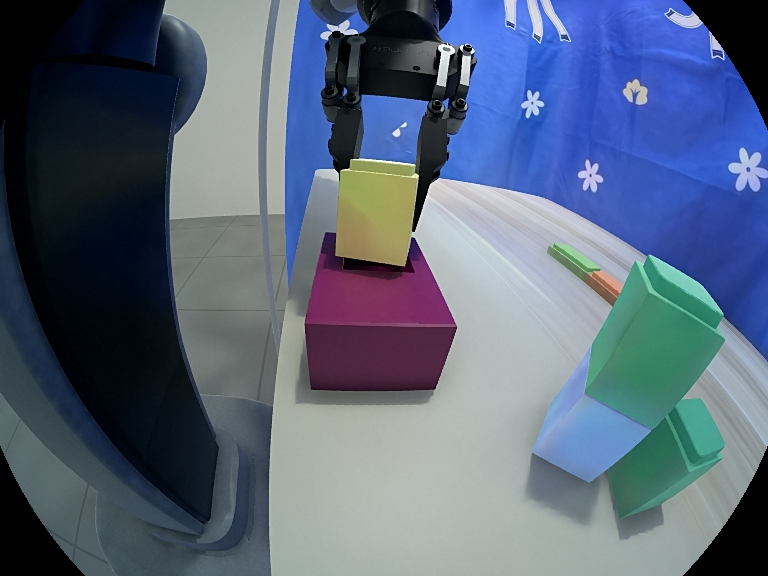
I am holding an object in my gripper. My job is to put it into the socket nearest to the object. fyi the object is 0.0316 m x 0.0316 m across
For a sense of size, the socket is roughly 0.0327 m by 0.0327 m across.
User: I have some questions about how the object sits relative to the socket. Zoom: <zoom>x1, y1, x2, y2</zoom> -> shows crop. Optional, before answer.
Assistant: <zoom>290, 140, 450, 300</zoom>
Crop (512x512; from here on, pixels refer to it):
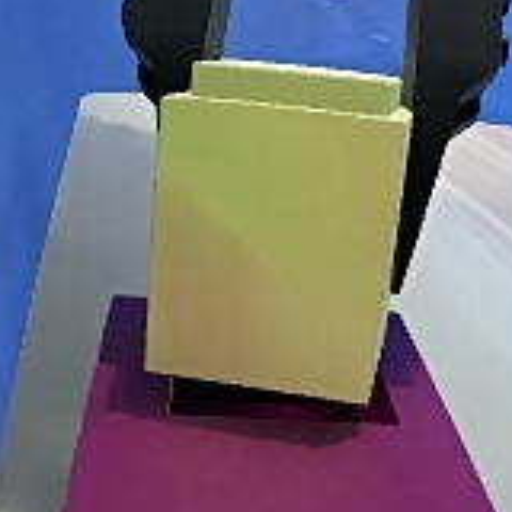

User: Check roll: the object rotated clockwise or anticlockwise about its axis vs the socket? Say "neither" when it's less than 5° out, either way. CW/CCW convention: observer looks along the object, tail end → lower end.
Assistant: Clockwise

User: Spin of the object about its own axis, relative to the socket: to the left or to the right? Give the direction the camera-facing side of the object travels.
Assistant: Left

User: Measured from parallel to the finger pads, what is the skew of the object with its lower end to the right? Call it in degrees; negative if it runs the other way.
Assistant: 0

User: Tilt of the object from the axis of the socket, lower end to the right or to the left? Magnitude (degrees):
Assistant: 0°

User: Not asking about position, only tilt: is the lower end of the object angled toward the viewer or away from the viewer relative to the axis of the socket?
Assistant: Toward

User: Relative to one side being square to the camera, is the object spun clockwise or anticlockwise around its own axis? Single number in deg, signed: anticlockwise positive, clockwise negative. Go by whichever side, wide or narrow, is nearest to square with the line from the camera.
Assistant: -9

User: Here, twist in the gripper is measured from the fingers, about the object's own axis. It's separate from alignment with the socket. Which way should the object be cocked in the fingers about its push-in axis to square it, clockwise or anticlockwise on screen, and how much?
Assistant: anticlockwise, 7°

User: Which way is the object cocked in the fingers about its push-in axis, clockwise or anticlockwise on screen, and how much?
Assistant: clockwise, 7°

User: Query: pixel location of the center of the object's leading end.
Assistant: (274, 352)

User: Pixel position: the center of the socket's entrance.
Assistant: (277, 368)

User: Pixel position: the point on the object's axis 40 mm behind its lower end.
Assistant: (302, 89)

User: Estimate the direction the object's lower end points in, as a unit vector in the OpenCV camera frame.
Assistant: [-0.10, 0.89, 0.45]

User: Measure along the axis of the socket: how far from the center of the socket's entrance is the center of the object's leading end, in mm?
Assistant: 3 mm

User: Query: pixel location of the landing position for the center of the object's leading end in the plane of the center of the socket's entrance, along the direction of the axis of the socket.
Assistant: (273, 368)
